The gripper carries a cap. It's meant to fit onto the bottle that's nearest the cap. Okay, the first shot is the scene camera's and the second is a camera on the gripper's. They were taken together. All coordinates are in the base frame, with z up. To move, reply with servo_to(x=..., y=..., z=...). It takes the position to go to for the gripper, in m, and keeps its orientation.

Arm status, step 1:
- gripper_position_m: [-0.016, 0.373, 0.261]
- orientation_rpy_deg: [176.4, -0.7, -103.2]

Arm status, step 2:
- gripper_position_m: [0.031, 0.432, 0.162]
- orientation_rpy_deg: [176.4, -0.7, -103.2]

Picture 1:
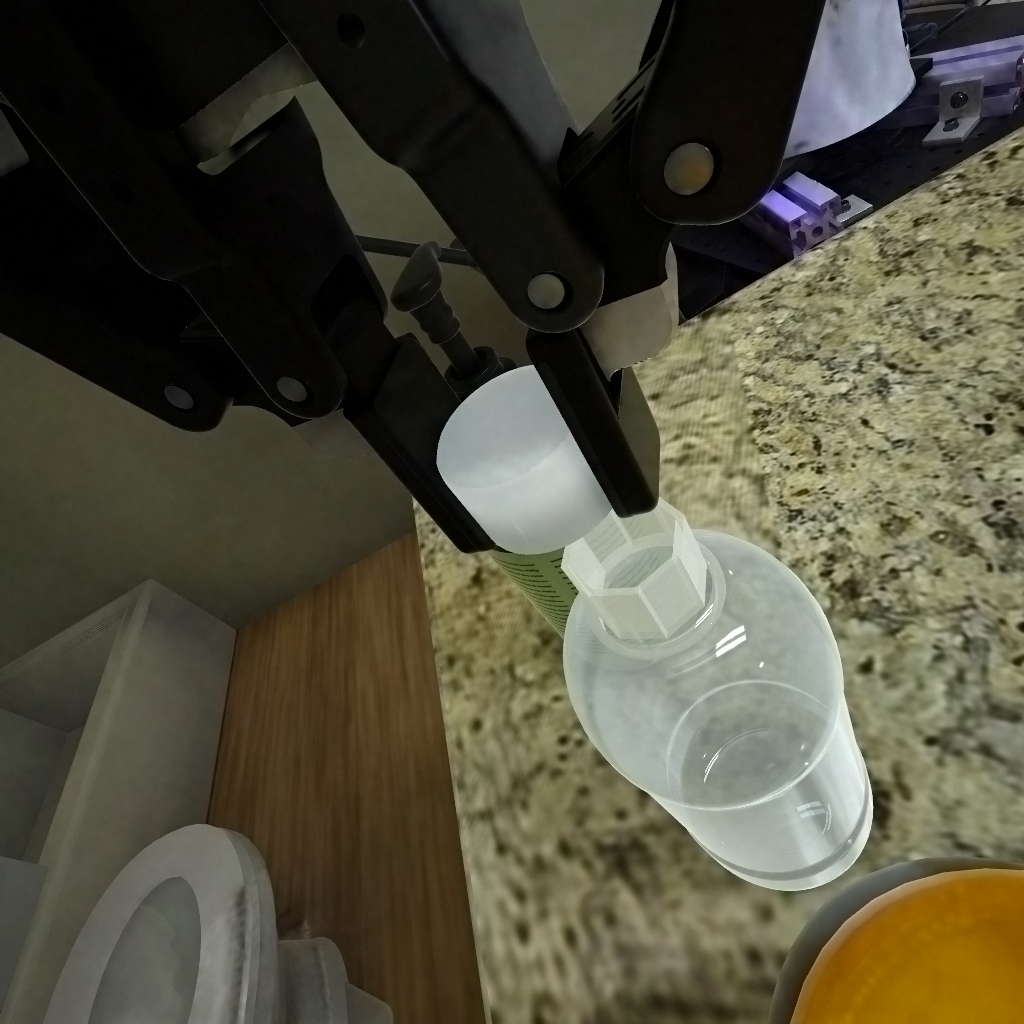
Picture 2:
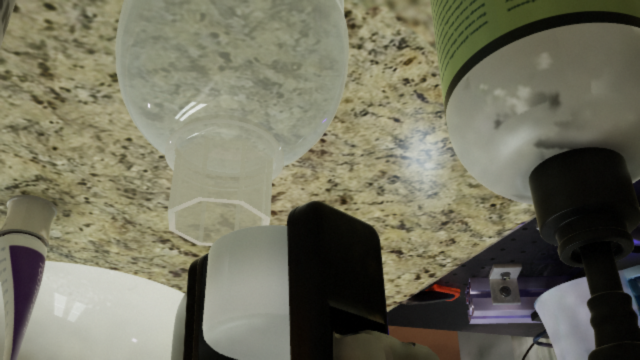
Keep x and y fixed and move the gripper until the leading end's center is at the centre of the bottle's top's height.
servo_to(x=0.031, y=0.432, z=0.153)
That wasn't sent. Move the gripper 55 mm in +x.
servo_to(x=0.086, y=0.432, z=0.162)
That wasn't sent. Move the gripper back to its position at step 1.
servo_to(x=-0.016, y=0.373, z=0.261)
